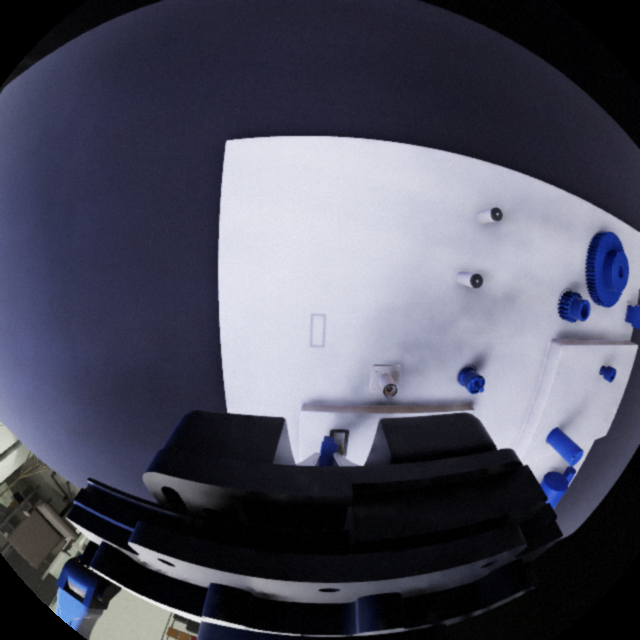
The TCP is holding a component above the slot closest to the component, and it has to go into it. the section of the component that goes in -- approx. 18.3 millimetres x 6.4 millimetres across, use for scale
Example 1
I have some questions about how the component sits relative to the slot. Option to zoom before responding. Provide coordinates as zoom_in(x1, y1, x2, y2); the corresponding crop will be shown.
zoom_in(280, 400, 380, 500)
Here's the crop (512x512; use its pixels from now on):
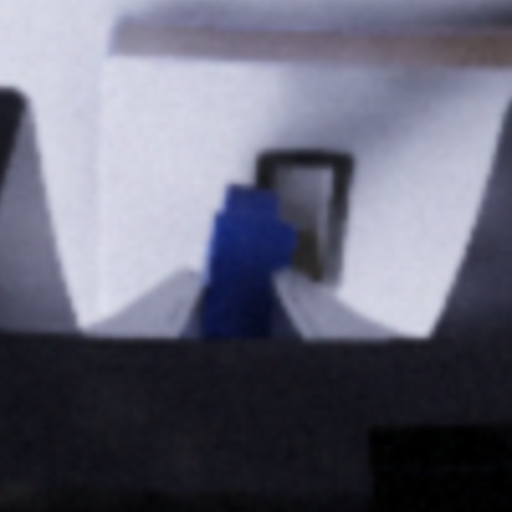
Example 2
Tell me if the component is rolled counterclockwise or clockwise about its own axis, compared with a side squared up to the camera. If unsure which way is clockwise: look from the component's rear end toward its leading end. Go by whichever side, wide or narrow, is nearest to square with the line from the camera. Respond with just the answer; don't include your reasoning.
clockwise
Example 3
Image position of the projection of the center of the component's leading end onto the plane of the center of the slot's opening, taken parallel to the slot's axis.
[238, 224]
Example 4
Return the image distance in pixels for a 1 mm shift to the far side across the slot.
5.9
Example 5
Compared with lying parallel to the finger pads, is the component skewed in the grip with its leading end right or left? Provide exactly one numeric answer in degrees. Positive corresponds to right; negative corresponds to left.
1
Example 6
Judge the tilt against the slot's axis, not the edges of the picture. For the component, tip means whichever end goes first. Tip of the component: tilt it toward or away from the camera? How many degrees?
Toward, 8°
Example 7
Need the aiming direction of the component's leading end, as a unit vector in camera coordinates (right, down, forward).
[0.04, -0.10, 0.99]
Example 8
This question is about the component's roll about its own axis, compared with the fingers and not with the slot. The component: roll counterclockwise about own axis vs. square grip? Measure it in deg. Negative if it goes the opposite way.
-10
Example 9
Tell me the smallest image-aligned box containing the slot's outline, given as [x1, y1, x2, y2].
[263, 165, 335, 282]
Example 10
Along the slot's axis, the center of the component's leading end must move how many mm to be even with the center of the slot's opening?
4.7 mm
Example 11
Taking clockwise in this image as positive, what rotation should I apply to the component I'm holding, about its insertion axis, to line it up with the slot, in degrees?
-8°
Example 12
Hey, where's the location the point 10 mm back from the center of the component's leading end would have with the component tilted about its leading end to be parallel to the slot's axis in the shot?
[237, 300]
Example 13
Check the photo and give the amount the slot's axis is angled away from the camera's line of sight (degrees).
40
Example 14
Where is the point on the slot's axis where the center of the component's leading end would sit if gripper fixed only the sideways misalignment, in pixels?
[299, 249]
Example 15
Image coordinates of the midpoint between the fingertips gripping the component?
[232, 298]
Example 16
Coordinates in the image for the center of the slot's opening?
[298, 226]
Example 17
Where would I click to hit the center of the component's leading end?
[238, 247]
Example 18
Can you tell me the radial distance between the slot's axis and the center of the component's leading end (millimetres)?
7.6
